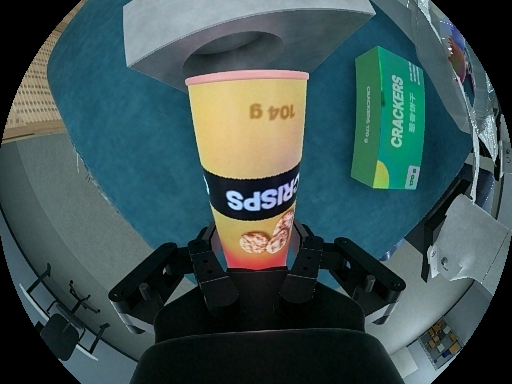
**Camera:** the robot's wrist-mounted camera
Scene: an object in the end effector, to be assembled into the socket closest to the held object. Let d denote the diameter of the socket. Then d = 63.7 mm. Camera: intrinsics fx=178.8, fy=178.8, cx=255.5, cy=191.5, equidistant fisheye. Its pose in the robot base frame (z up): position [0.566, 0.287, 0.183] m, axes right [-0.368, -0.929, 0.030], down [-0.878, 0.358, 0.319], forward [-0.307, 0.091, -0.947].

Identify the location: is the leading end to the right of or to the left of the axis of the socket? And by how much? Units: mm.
4.6 mm right
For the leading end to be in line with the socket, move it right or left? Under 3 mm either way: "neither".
left
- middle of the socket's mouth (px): [234, 59]
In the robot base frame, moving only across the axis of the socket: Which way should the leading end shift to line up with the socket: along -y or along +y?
+y
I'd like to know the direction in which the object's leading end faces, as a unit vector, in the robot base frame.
[0.90, -0.31, 0.32]
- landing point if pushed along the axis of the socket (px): [237, 43]
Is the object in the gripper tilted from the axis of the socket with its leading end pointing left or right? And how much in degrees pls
13° right
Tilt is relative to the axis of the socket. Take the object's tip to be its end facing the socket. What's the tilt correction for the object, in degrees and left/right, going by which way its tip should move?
13° left
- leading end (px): [246, 72]
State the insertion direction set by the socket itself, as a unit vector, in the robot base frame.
[0.99, -0.11, 0.00]
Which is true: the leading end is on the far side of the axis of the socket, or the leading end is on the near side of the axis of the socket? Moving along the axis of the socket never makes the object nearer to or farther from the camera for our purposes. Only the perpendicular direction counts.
near side
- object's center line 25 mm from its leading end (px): [249, 118]
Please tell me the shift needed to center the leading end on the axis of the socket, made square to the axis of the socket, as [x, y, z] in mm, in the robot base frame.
[0.4, 3.6, -20.1]
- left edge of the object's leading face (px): [187, 78]
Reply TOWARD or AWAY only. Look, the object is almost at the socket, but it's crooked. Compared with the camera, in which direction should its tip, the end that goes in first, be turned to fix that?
AWAY
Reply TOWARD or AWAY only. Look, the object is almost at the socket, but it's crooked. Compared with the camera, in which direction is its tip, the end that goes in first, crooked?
TOWARD
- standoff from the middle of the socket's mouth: 17.8 mm
